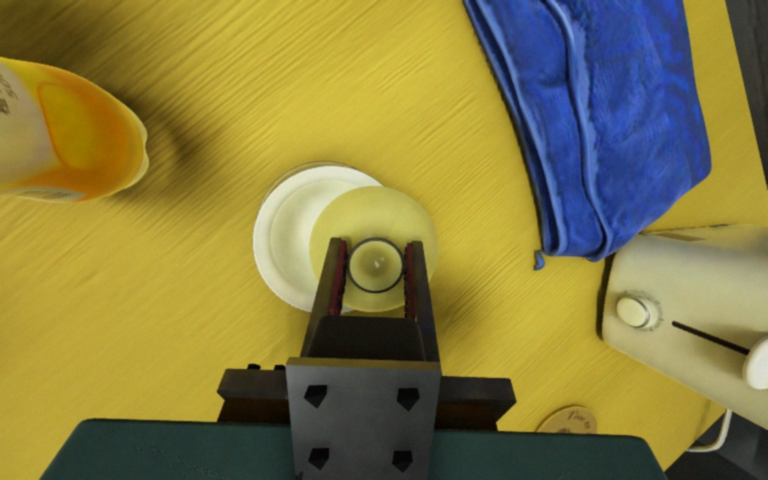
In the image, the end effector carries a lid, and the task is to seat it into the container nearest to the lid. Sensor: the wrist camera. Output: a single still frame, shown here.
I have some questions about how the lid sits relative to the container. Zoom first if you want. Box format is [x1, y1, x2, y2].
[140, 60, 540, 460]
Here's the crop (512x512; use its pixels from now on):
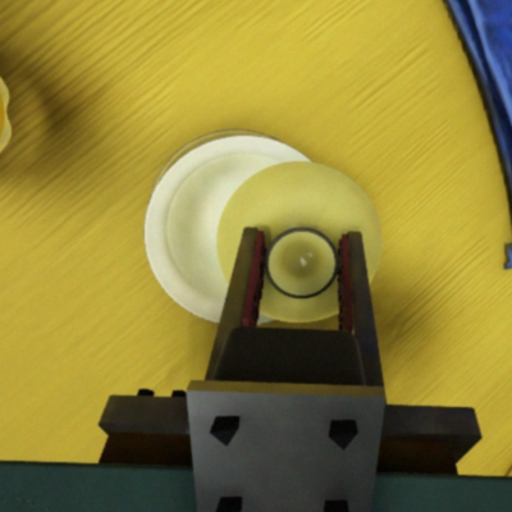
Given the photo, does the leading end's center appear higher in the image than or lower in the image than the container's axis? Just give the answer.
Lower
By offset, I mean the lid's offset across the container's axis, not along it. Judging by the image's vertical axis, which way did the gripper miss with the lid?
Down
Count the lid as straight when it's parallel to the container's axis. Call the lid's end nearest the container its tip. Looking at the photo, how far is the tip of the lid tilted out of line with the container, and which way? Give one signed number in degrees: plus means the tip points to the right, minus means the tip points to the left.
12°
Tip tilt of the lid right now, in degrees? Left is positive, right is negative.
-12°
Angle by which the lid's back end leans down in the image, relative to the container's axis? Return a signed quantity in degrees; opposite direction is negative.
-1
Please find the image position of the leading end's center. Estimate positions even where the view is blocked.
(300, 244)
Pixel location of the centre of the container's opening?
(249, 235)
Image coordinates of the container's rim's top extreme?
(245, 138)
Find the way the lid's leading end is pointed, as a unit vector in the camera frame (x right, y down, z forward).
[-0.05, -0.20, 0.98]
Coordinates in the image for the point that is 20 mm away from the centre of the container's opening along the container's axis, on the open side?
(254, 245)
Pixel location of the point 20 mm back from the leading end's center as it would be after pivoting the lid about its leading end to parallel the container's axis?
(311, 256)
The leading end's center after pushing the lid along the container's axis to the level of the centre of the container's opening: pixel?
(295, 239)
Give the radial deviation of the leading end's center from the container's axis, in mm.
22.1
